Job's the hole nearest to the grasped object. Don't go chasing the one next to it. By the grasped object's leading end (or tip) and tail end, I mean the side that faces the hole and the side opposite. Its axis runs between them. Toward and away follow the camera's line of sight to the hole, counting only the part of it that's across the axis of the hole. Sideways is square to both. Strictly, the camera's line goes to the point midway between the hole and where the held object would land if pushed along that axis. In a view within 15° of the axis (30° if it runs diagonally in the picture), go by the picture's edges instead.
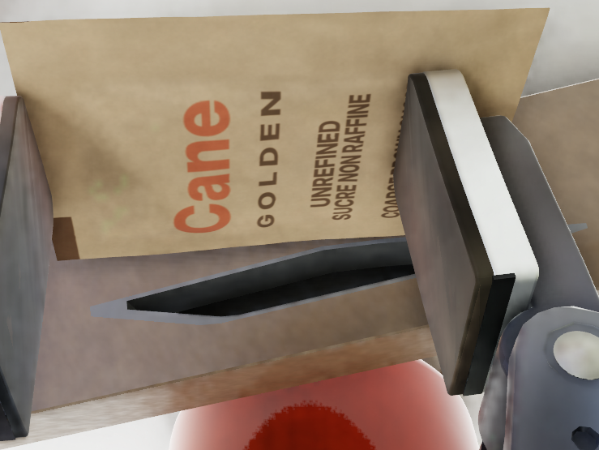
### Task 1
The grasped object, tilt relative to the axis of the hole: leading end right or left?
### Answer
Left
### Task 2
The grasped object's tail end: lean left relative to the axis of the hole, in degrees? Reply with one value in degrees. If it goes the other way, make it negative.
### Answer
-19
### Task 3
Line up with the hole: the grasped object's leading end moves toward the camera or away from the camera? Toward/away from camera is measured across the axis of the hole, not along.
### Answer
Toward
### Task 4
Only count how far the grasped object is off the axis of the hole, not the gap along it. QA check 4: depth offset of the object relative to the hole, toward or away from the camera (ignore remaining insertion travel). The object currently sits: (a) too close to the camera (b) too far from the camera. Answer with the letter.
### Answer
b
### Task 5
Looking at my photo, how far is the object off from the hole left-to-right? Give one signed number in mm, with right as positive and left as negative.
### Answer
-6 mm
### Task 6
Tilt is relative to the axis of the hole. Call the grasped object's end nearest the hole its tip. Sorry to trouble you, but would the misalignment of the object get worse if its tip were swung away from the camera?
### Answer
No
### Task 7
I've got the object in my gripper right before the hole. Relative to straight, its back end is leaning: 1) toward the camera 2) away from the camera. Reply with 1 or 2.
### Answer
2
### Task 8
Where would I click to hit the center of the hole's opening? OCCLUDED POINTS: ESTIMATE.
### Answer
[330, 270]
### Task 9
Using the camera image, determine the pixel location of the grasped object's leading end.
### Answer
[272, 244]
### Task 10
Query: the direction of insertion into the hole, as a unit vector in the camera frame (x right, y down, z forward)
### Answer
[0.18, 0.40, 0.90]
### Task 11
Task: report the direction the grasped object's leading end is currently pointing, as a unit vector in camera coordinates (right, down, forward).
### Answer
[-0.05, 0.66, 0.75]
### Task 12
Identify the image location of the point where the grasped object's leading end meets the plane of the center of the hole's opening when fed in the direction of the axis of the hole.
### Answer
[288, 271]
